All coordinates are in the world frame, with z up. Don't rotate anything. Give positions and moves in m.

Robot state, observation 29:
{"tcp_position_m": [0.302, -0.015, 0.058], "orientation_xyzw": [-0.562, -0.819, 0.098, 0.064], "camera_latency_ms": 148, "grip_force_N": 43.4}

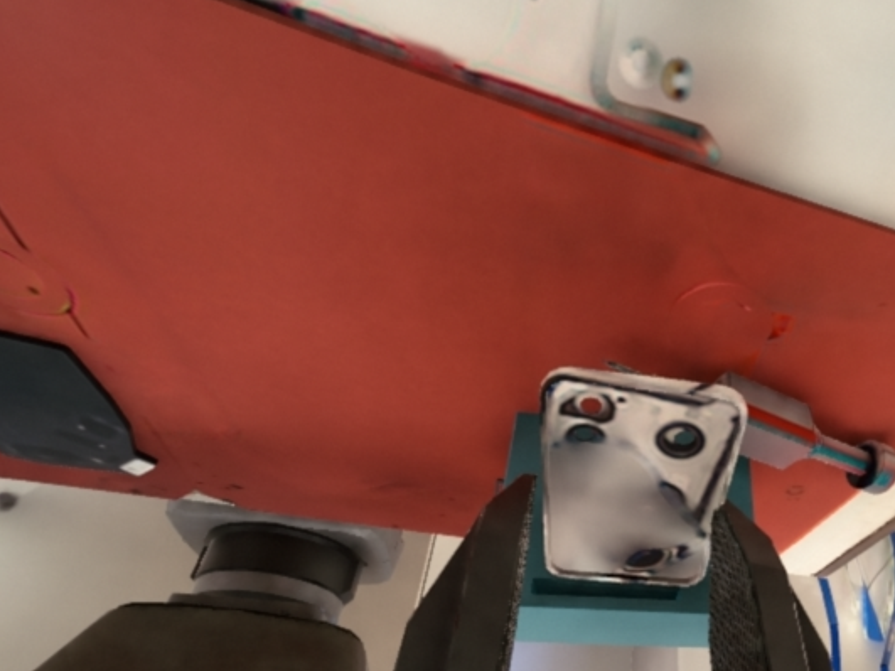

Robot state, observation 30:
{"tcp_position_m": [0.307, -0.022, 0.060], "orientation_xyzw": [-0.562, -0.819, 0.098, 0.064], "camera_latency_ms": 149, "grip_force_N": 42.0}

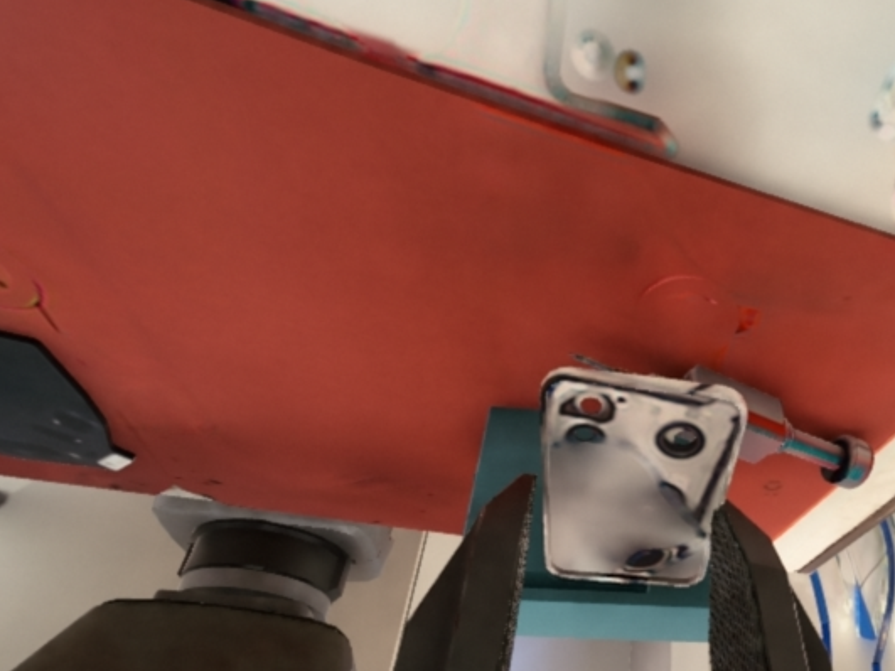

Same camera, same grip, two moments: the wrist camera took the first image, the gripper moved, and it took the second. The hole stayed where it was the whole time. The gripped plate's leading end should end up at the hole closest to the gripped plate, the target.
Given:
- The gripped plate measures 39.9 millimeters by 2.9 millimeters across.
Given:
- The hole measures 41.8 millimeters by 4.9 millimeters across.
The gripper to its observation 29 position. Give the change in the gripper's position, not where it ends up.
[-0.005, 0.007, -0.002]

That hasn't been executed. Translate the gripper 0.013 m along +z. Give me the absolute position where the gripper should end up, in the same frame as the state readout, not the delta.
[0.307, -0.022, 0.073]
